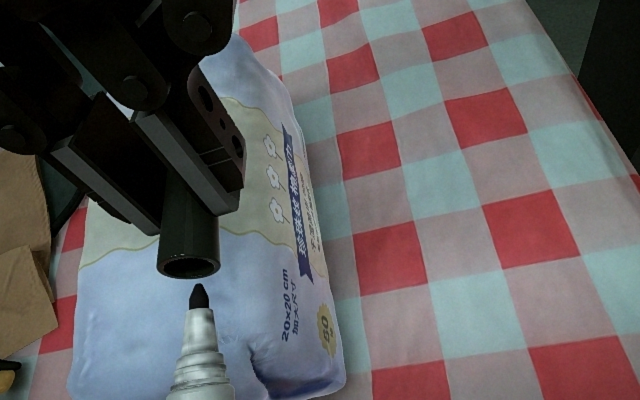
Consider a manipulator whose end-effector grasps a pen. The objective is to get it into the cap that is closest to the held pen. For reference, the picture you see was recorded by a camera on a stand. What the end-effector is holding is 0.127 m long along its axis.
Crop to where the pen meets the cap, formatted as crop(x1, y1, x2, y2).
crop(100, 210, 290, 400)
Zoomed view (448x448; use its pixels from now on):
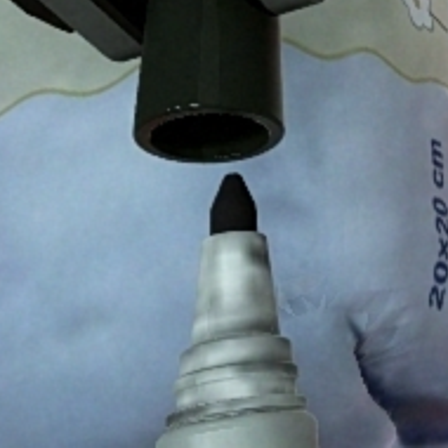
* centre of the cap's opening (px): (210, 137)
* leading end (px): (232, 174)
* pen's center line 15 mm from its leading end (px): (235, 308)
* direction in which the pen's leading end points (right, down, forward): [-0.16, -0.86, 0.48]
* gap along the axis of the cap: 0.003 m
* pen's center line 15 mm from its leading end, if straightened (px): (230, 308)
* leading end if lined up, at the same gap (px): (209, 162)
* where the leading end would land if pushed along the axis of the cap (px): (232, 150)
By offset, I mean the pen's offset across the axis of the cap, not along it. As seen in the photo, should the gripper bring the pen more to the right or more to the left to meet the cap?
It should bring it more to the left.
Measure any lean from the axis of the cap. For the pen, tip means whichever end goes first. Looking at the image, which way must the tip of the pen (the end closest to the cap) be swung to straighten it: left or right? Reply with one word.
right
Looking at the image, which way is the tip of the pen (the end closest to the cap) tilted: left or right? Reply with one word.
left
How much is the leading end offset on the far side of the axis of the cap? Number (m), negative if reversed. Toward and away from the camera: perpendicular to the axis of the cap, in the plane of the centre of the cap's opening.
0.004
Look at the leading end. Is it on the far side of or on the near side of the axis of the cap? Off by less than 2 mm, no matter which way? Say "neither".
far side
